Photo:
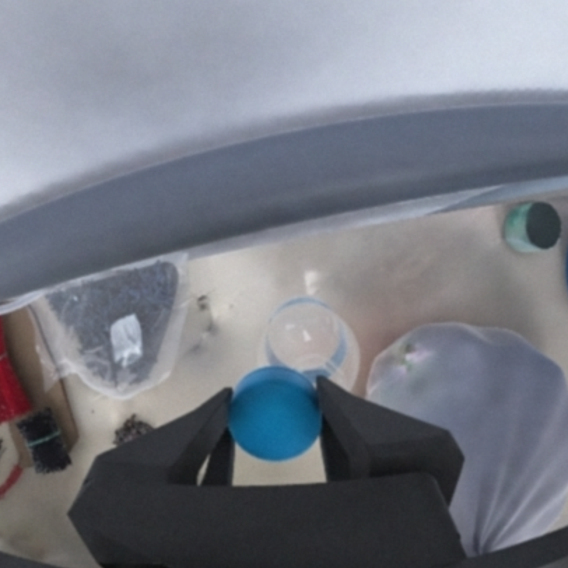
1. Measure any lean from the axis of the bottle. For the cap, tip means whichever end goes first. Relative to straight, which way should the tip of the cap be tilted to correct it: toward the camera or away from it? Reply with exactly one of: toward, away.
away
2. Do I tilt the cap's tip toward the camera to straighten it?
No.
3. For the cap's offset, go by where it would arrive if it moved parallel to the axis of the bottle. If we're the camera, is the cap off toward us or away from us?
toward us
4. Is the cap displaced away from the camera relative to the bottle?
No
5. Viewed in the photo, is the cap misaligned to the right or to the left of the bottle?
Left
